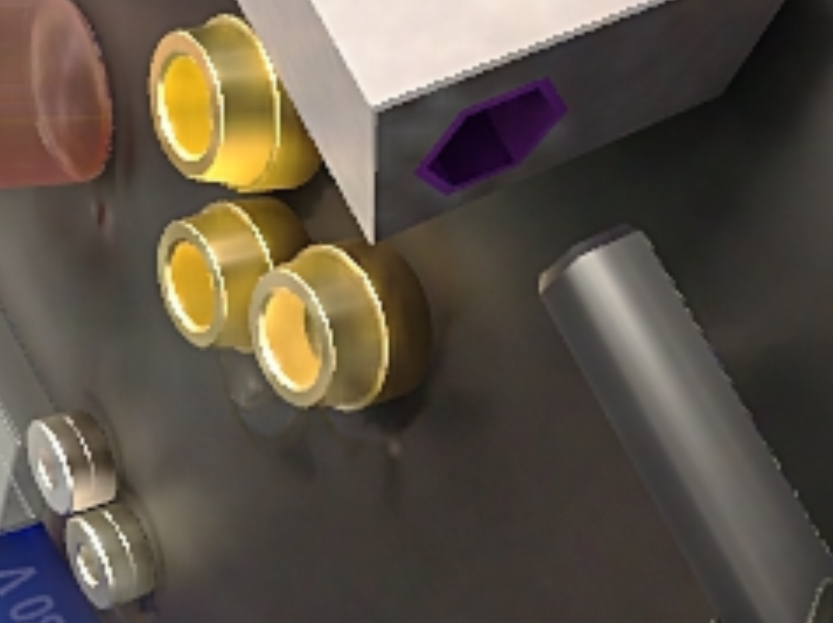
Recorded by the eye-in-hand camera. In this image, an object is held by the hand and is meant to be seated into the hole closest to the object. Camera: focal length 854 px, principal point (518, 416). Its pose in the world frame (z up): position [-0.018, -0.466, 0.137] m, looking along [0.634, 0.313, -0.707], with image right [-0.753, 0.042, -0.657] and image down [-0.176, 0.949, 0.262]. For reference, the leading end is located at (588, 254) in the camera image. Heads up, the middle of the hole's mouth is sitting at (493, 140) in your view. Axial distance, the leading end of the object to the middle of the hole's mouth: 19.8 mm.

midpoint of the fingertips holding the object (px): (790, 604)
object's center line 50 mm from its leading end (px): (787, 606)
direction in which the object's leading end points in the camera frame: [-0.47, -0.87, 0.14]
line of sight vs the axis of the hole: 66 deg
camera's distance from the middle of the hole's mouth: 11.8 cm
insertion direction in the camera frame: [-0.48, -0.87, 0.13]
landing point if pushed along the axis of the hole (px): (513, 127)
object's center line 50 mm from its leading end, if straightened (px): (791, 602)
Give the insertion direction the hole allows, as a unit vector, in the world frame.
[0.60, -0.80, 0.00]
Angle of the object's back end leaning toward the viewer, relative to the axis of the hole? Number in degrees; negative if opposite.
1
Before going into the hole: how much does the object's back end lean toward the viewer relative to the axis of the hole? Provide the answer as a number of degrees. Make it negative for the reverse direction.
1
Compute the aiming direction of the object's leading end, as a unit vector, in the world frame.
[0.59, -0.80, -0.02]
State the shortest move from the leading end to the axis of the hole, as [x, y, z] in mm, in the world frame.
[2.1, 1.5, 1.9]
